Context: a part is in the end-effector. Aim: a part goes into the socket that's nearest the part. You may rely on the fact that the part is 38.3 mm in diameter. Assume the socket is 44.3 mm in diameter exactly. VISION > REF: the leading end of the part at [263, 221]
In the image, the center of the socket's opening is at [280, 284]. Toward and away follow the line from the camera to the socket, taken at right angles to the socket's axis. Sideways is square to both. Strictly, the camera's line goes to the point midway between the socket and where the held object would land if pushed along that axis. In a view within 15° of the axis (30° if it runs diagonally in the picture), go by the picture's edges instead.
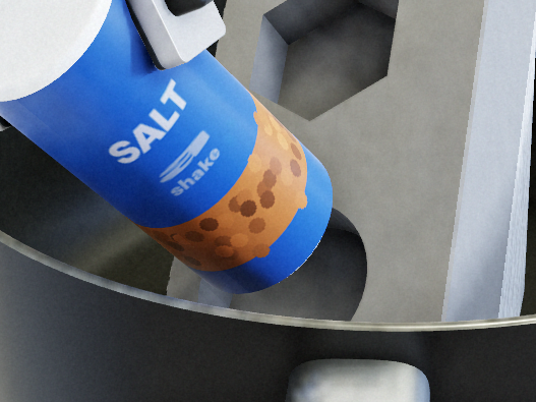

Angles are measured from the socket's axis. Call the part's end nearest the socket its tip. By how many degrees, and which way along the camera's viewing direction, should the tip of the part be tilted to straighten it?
6° away from the camera
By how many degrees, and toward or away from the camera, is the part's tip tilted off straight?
6 degrees, toward the camera.
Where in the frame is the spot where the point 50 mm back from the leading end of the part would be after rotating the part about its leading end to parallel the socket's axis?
[158, 116]
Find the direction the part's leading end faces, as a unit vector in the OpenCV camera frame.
[0.50, 0.46, 0.74]
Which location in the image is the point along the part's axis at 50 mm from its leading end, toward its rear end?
[139, 111]
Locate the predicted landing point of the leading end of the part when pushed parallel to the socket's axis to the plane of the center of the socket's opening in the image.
[287, 246]
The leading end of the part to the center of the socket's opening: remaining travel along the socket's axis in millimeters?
13.4 mm
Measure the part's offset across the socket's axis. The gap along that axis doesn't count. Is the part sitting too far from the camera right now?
Yes
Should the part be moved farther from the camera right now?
No
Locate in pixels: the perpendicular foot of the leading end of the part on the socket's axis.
[255, 260]
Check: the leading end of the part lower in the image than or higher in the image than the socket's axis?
higher
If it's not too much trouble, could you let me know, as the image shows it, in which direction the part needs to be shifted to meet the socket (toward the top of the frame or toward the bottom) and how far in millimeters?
Toward the bottom of the frame, 7.5 mm
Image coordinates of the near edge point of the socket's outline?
[336, 339]
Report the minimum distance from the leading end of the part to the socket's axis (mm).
9.9 mm
